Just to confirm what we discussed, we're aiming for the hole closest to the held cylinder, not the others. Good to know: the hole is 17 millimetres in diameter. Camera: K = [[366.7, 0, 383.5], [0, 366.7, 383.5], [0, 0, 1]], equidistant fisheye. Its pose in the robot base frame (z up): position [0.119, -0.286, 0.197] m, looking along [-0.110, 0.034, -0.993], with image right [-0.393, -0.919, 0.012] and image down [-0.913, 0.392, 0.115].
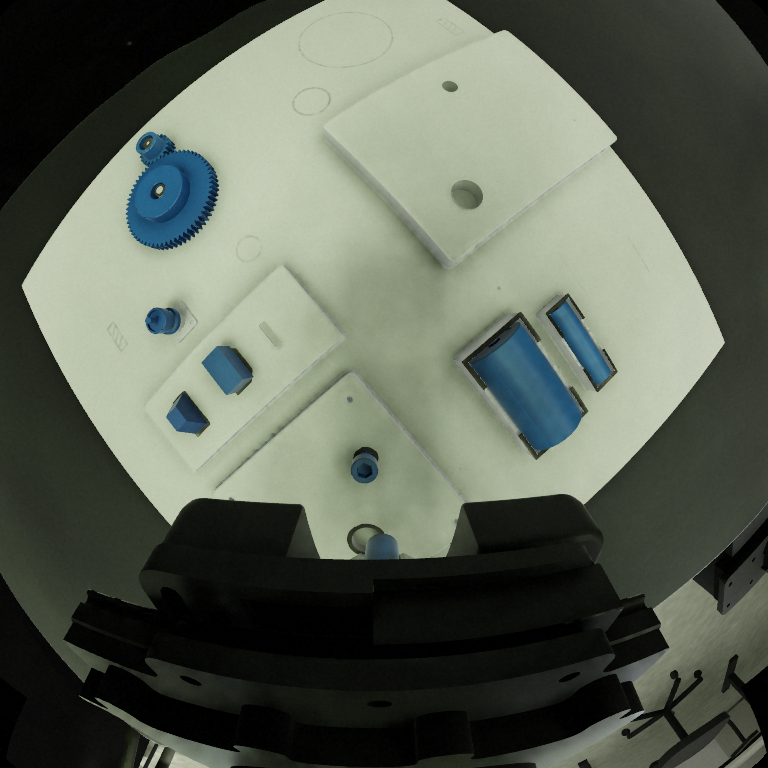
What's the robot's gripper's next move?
Tilt the held cylinder's rear end 5.5° away from the camera, pivoting on its leading end. Shift the held cylinder 8.1 mm left and 8.6 mm away from the camera. Then slide it straight in.
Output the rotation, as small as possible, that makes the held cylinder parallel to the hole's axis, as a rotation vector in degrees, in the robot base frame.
[-2, -5, 0]
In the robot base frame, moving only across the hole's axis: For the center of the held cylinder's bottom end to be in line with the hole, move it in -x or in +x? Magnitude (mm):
-x, 4.4 mm
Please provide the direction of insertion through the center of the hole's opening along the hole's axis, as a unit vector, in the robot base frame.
[0.00, 0.00, -1.00]
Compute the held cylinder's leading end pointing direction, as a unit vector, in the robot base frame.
[-0.09, 0.04, -1.00]
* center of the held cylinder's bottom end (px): (382, 547)
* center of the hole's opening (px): (366, 540)
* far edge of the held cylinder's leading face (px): (381, 561)
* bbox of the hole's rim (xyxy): [351, 527, 382, 553]
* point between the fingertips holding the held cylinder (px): (380, 561)
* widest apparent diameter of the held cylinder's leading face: 33 px
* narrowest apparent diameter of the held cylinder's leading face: 28 px
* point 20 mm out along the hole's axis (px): (365, 559)
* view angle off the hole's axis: 31.1°
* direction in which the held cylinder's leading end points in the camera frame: [-0.01, -0.02, 1.00]
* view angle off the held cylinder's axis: 26.7°
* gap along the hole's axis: 20.7 mm
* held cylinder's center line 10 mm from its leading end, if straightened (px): (382, 558)
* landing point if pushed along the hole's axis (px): (381, 527)
